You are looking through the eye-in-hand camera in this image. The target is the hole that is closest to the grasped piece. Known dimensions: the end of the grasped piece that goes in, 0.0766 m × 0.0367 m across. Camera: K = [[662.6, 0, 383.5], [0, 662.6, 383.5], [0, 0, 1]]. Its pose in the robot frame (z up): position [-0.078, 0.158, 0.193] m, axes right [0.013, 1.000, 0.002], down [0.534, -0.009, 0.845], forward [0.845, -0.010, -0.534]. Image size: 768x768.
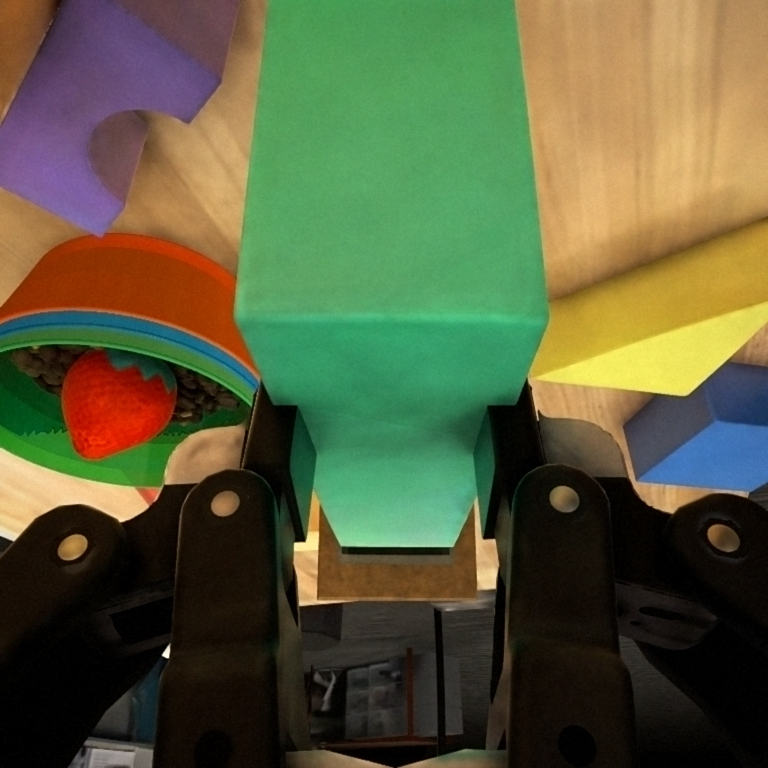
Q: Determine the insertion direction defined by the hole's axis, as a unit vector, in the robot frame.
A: [0.96, 0.00, -0.28]

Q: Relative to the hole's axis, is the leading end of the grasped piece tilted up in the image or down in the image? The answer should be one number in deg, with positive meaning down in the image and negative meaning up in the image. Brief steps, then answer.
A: Leading end at (396,435)
50 mm back along its center line: (394,377)
If it were straight, that would be at (397,398)
The difference has a component of 21.7 px up in the image
At about 3.5 px/mm, that's 21.7 / 3.5 = 6.2 mm
Its tail end leans asin(6.2 / 50) = 7° that way, so its leading end points down in the image
=> 7

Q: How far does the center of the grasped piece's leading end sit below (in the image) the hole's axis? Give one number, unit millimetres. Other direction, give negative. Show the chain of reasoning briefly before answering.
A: Leading end at (396,435), hole at (394,446)
Gap along the axis ≈ 17.7 mm
Pushed straight in, it lands at (396,445)
Its miss has a component of 0.4 px up in the image
Scale that way ≈ 2.66 px/mm
Offset = 0.4 / 2.66 = 0.2 mm
=> -0.2

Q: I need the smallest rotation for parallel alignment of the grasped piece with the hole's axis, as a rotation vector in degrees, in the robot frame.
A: [0, 7, -1]

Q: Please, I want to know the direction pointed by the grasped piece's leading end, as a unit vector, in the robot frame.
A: [0.99, 0.01, -0.15]

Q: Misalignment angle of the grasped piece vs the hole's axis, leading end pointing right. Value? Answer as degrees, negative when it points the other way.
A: 1

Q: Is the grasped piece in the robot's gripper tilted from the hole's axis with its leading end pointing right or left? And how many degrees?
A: Right, 1 deg
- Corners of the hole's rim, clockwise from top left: (344,346), (444,346), (449,555), (340,555)
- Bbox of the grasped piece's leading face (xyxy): [340, 337, 453, 547]
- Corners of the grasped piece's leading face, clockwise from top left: (346,338), (445,337), (453,547), (340,547)
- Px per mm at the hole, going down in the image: 2.7
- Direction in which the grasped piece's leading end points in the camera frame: [0.02, 0.40, 0.92]
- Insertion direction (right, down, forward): [0.01, 0.28, 0.96]
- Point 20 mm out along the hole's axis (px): (395,435)
